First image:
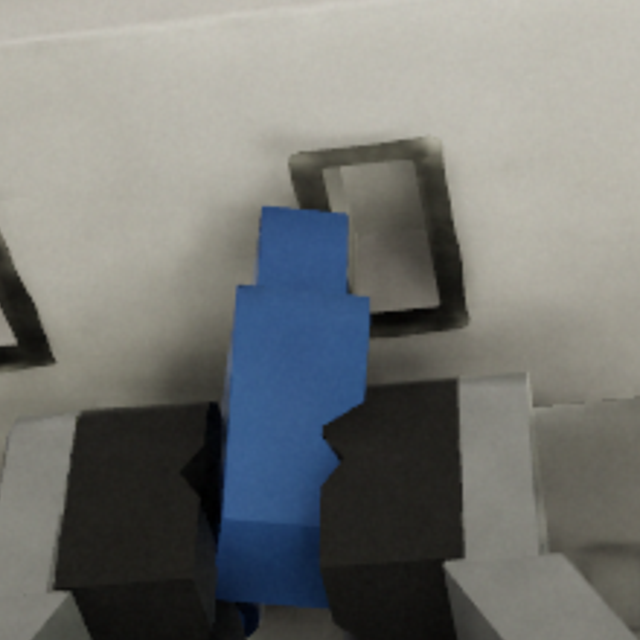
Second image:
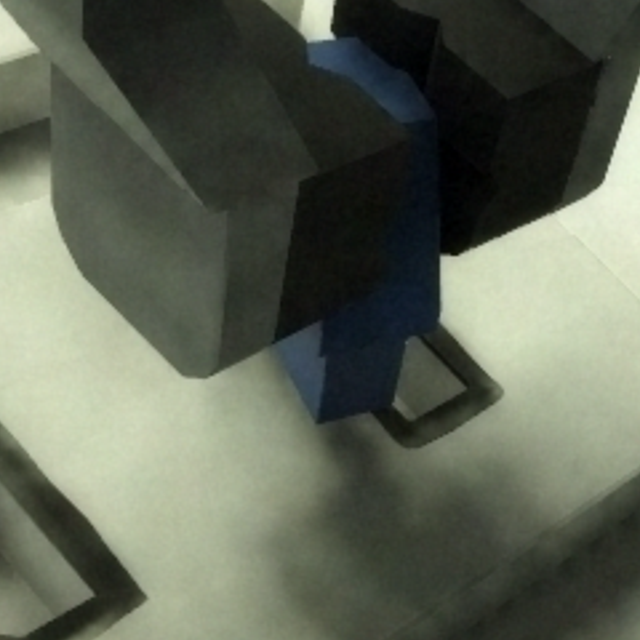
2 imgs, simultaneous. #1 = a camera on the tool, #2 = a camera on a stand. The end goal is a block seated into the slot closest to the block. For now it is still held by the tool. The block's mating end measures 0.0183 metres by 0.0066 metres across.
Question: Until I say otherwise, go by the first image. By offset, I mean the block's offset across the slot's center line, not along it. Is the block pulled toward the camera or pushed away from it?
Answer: pushed
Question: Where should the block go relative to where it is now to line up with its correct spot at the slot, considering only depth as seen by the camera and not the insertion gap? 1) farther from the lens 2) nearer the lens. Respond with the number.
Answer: 2
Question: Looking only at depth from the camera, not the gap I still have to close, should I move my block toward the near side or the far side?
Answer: Toward the near side.
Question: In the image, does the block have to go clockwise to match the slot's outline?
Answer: No.
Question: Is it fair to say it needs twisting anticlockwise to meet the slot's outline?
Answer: Yes
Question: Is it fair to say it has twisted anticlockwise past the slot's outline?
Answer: No
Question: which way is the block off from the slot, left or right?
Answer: left
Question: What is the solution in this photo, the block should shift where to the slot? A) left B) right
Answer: B
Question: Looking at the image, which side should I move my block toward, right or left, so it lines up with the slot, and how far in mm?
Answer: Right, 7.2 mm
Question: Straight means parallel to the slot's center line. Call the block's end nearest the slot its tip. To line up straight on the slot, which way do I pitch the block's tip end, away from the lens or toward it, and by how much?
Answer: Toward the lens, 4.4°
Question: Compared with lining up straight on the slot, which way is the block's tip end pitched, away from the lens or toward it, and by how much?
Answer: Away from the lens, 4.4°
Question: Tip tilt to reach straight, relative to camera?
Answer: 4.4° toward the camera.
